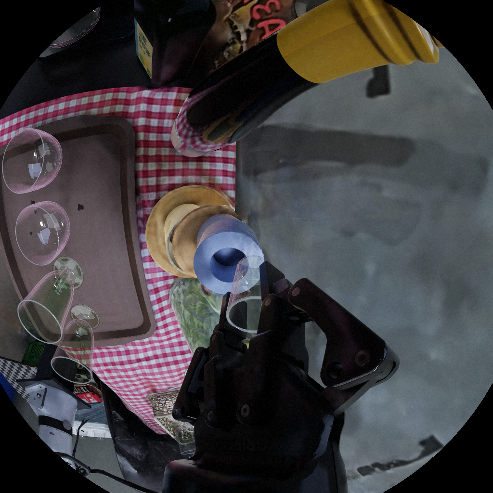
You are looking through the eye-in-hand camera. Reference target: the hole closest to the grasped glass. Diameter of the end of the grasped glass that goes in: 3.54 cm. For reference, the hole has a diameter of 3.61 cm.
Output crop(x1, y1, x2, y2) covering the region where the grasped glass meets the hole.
crop(160, 180, 320, 340)
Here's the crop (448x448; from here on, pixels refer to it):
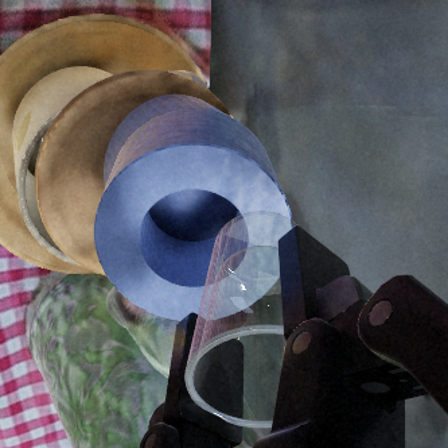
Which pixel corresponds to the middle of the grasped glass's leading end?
[261, 247]
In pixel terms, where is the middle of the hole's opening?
[193, 240]
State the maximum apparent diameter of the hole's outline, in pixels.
110 px
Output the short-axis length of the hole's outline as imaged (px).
97 px
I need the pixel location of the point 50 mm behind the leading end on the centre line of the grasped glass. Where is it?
[263, 365]
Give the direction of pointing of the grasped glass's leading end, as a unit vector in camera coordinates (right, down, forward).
[0.01, -0.50, 0.87]
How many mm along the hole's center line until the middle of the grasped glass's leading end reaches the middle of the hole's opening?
5 mm
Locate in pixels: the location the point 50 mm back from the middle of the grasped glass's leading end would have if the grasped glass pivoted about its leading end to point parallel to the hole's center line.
[285, 344]
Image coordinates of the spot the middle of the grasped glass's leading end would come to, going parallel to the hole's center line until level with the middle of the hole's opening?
[259, 240]
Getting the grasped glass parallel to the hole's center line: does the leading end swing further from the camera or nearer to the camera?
further
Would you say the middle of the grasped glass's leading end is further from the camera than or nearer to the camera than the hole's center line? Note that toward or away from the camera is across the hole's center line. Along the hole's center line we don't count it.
further
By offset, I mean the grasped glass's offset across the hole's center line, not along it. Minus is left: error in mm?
21 mm
